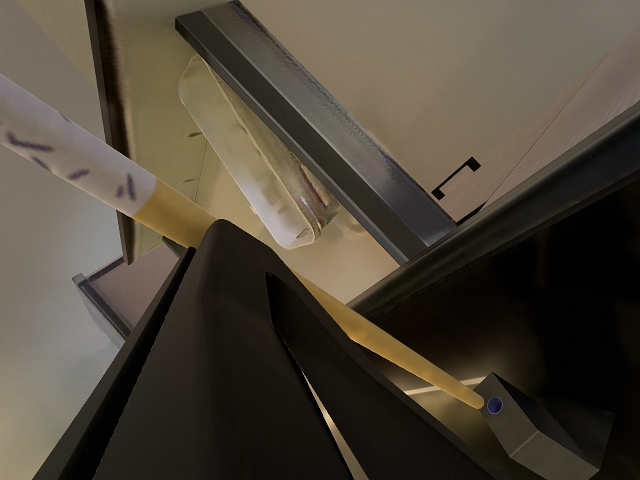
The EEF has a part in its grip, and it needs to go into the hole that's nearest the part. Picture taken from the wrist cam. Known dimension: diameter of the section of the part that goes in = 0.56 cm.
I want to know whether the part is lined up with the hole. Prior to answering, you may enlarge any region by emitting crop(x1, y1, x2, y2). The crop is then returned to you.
crop(410, 340, 510, 440)
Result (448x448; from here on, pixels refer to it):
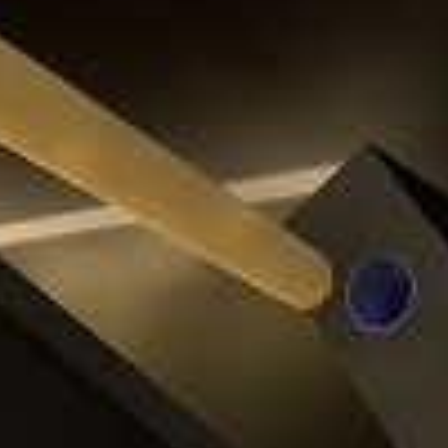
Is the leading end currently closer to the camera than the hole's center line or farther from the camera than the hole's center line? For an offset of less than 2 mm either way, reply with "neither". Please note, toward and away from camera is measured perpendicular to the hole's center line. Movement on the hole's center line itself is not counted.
farther
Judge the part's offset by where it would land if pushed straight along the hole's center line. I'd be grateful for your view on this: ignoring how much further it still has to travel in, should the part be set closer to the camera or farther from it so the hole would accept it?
closer
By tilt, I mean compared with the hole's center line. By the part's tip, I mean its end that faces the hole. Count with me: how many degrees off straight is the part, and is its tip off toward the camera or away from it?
20 degrees, away from the camera.
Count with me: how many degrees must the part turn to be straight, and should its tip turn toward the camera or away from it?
20 degrees, toward the camera.
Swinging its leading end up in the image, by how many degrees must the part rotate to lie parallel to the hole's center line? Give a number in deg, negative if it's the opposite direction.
0
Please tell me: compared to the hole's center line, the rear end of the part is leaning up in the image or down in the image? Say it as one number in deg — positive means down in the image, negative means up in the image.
0
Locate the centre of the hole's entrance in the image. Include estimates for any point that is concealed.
[379, 292]
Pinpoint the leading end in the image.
[306, 279]
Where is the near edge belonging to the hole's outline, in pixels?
[407, 309]
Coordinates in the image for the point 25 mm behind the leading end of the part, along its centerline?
[190, 208]
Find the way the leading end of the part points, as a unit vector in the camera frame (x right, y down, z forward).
[0.62, 0.48, 0.61]
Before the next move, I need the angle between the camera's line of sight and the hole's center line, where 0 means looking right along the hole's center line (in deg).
41
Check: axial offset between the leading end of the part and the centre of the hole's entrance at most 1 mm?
no
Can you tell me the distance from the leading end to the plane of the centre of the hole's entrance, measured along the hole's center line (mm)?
4.3
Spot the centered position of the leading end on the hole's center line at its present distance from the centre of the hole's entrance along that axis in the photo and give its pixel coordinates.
[348, 272]
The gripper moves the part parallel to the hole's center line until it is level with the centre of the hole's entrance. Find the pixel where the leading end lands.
[337, 299]
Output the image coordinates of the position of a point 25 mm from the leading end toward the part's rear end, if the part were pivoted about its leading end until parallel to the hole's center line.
[114, 157]
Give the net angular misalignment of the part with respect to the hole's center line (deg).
20
